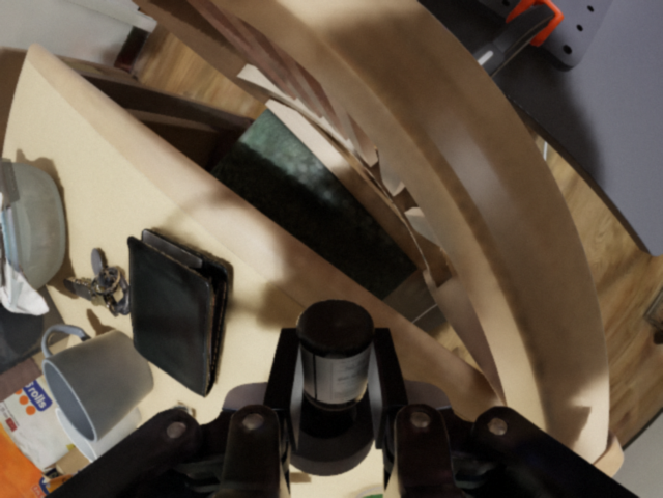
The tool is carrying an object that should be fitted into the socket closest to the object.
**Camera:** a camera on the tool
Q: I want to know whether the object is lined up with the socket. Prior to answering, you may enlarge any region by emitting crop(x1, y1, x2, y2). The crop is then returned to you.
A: crop(250, 290, 440, 480)
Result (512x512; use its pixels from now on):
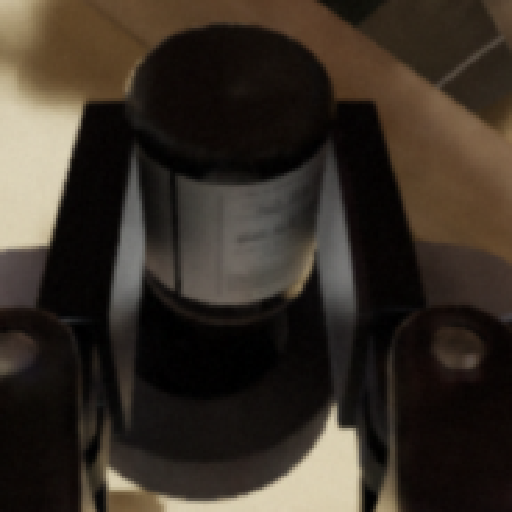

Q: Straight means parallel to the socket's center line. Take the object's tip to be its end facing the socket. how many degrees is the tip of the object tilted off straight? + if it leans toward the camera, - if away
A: +4°

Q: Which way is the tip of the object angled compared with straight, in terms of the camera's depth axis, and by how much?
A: Toward the camera, 4°

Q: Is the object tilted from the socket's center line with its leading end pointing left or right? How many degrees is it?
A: 0°

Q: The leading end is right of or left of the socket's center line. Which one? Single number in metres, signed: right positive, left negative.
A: +0.0038

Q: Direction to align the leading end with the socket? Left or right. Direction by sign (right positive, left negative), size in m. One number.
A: -0.0038

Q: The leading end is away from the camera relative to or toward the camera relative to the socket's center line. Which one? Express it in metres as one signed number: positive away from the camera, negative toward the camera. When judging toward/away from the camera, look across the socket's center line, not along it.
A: +0.0042
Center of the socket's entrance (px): [201, 322]
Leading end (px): [225, 289]
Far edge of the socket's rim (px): [202, 251]
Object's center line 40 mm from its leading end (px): [229, 117]
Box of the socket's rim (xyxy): [115, 252, 287, 398]
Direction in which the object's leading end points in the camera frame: [-0.01, 0.87, 0.49]
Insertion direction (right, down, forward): [-0.01, 0.84, 0.55]
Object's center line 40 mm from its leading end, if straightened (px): [229, 132]
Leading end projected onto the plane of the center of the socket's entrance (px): [224, 300]
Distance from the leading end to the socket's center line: 0.0057 m
